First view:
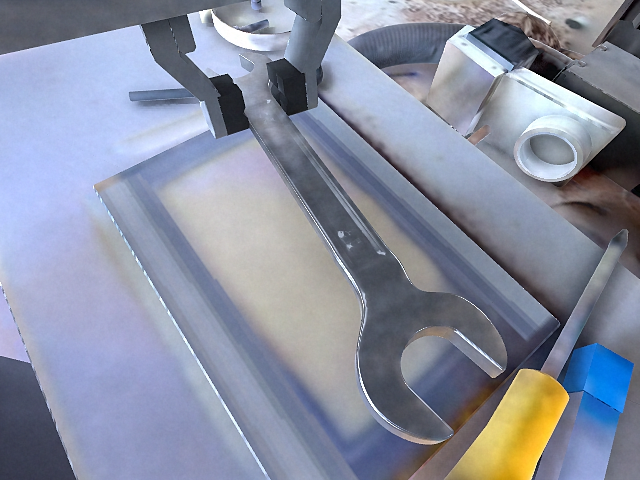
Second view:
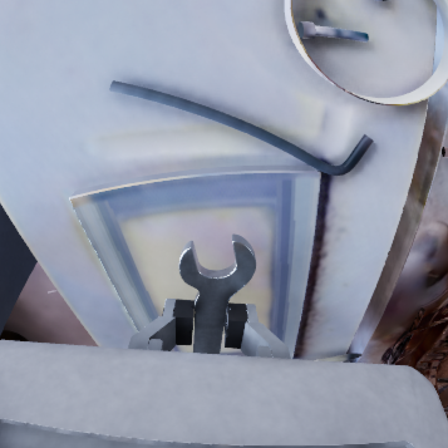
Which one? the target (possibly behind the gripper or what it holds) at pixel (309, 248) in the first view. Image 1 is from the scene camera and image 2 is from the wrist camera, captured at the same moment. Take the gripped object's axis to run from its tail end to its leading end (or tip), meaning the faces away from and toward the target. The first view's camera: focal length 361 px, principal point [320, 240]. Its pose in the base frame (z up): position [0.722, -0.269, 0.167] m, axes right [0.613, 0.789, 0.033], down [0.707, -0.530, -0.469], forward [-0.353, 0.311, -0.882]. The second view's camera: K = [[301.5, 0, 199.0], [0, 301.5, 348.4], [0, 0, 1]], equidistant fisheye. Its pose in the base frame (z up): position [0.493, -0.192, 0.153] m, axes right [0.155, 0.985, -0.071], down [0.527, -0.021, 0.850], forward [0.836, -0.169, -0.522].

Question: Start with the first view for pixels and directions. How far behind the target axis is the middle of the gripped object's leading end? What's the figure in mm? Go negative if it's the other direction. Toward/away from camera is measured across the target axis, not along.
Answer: +1
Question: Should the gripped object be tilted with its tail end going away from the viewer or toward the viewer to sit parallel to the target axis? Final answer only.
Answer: toward
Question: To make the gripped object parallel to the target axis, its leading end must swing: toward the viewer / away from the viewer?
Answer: away
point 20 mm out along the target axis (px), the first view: [309, 228]
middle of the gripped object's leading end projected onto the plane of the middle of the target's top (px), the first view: [305, 247]
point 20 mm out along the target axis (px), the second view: [208, 321]
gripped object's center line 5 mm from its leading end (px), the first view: [303, 175]
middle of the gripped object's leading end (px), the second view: [203, 359]
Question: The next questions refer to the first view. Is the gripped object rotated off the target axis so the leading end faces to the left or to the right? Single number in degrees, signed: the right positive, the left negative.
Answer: +3
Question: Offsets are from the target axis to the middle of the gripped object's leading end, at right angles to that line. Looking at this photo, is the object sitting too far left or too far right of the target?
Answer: It's sitting too far left.
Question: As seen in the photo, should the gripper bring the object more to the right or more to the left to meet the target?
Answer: It should bring it more to the right.
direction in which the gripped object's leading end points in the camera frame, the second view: [0.05, -0.77, 0.64]
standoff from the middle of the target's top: 51 mm
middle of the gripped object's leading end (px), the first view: [304, 185]
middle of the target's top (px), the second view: [210, 300]
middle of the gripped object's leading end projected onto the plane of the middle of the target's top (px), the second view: [208, 298]
